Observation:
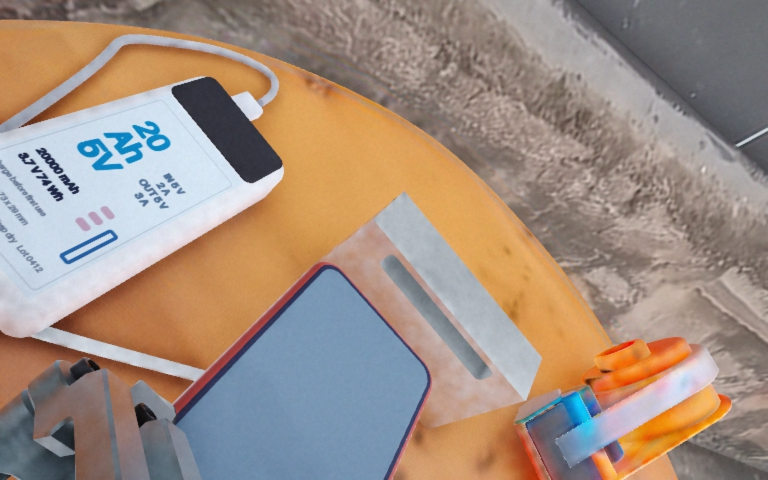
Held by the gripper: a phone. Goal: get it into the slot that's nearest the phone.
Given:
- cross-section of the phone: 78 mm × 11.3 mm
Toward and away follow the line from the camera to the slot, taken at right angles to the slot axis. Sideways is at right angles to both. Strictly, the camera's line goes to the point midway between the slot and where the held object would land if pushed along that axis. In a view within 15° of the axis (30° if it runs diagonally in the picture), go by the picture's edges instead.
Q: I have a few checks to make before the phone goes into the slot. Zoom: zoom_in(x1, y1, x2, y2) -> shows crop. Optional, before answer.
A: zoom_in(100, 10, 570, 480)
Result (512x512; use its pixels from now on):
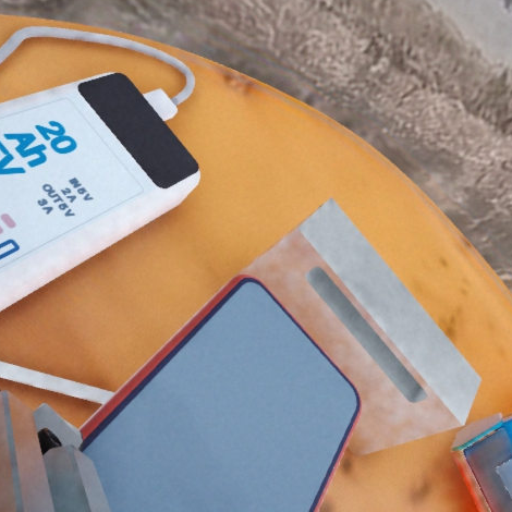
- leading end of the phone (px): (302, 336)
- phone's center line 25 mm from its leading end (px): (277, 373)
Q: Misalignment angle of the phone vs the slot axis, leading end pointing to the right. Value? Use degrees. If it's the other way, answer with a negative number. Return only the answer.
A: -4.0
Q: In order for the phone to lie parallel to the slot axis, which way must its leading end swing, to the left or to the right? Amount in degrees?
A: 4.0 degrees right
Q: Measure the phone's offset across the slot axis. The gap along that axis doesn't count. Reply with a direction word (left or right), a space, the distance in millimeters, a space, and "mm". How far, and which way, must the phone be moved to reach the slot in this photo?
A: right 21.9 mm
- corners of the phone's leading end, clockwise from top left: (243, 284), (257, 273), (361, 389), (344, 397)
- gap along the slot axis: 23.8 mm
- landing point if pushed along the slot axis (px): (327, 306)
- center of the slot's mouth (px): (366, 336)
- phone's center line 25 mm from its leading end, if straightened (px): (271, 374)
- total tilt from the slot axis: 6.9 degrees
